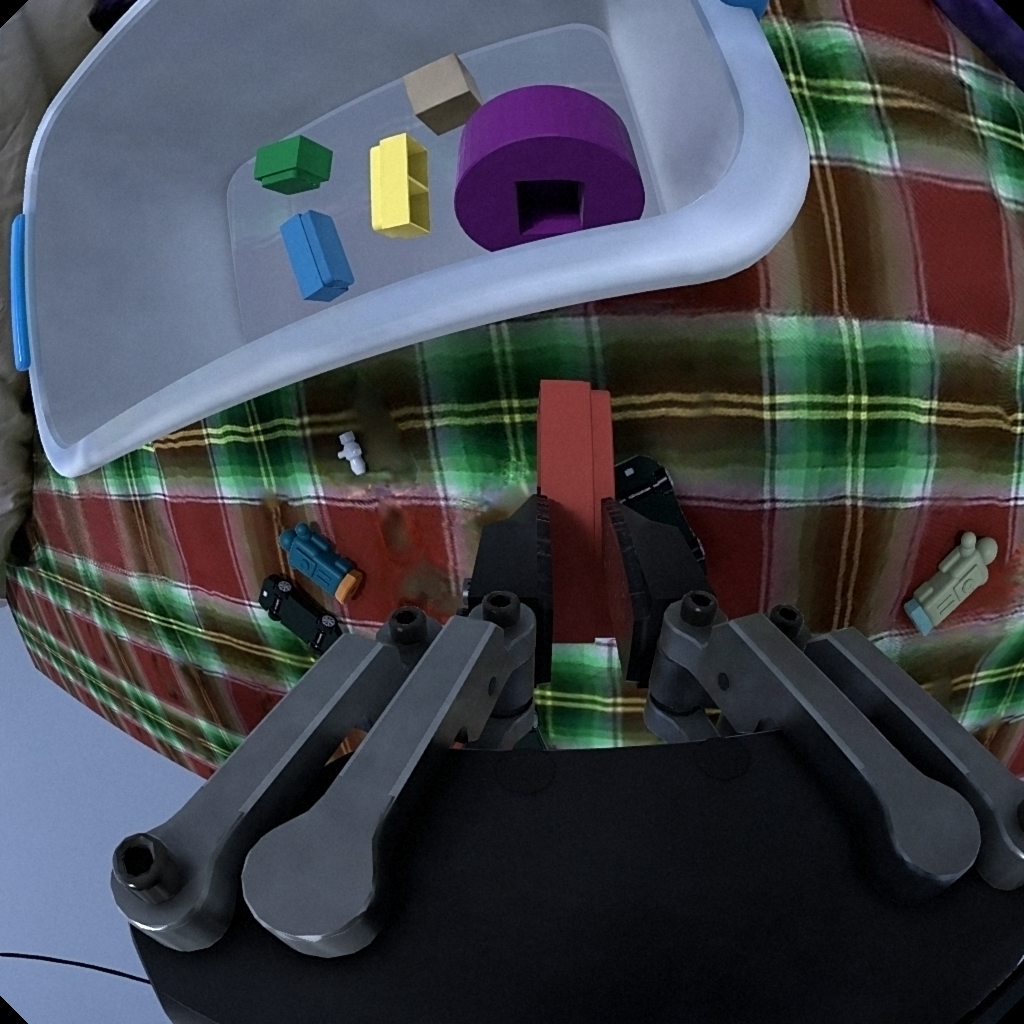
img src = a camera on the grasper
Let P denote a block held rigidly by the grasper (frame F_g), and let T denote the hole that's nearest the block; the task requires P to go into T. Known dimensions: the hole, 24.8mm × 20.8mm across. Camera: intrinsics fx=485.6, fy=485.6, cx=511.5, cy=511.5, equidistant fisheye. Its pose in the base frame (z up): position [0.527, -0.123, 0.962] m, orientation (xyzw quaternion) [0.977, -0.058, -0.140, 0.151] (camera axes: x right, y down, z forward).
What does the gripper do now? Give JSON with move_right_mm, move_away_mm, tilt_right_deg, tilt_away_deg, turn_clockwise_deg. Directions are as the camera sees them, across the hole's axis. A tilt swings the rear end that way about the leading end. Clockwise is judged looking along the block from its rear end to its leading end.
{"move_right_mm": -1.7, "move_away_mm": -15.4, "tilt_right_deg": 2, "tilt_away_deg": 1, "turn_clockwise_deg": -4}
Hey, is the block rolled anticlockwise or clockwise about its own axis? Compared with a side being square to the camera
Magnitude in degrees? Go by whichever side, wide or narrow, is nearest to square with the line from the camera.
7° clockwise
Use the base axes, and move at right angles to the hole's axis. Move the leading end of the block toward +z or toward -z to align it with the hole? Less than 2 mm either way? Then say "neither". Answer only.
+z
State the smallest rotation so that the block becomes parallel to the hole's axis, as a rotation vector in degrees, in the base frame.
[2, 1, 2]
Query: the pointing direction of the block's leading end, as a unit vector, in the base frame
[0.03, 0.87, -0.49]
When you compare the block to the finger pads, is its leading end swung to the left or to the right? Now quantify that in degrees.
0°
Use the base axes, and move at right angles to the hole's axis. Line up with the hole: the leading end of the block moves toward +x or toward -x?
+x
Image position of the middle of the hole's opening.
[550, 208]
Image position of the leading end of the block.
[571, 398]
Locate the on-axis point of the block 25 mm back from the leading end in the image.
[573, 483]
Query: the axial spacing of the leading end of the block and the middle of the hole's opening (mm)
61
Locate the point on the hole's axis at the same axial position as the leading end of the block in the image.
[563, 375]
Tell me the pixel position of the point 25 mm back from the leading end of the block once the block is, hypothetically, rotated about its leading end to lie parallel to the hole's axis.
[576, 483]
